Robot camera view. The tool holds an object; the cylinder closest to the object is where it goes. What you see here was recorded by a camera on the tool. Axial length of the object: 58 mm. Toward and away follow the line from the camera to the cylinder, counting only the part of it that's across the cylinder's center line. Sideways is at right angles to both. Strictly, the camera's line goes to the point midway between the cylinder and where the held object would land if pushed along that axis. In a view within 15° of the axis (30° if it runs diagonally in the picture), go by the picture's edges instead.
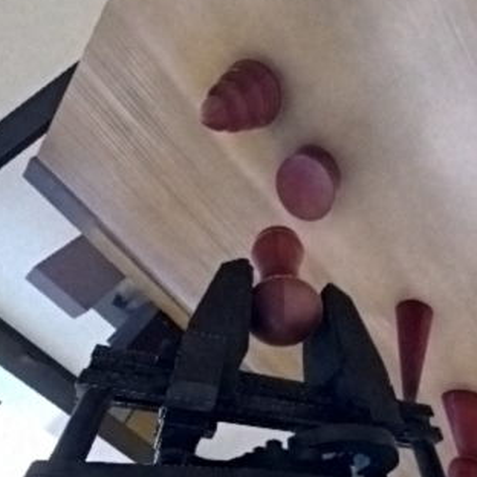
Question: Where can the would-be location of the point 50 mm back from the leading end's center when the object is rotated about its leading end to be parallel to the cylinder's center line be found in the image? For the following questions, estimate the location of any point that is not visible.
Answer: (226, 326)

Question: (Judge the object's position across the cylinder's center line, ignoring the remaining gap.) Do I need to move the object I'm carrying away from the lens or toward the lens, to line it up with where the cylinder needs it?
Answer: I need to move it toward the lens.

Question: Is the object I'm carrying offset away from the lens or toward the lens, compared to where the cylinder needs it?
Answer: It's offset away from the lens.

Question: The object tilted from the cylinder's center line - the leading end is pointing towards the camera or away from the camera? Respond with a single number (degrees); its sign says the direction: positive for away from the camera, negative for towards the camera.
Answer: 19.5

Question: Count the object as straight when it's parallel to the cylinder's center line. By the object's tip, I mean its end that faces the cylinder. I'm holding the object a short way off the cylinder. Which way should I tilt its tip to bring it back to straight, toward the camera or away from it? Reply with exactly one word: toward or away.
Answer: toward

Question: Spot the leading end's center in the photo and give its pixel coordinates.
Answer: (277, 245)

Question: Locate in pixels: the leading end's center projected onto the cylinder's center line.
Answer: (279, 227)

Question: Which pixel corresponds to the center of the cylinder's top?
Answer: (303, 190)

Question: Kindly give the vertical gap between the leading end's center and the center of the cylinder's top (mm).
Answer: 36 mm
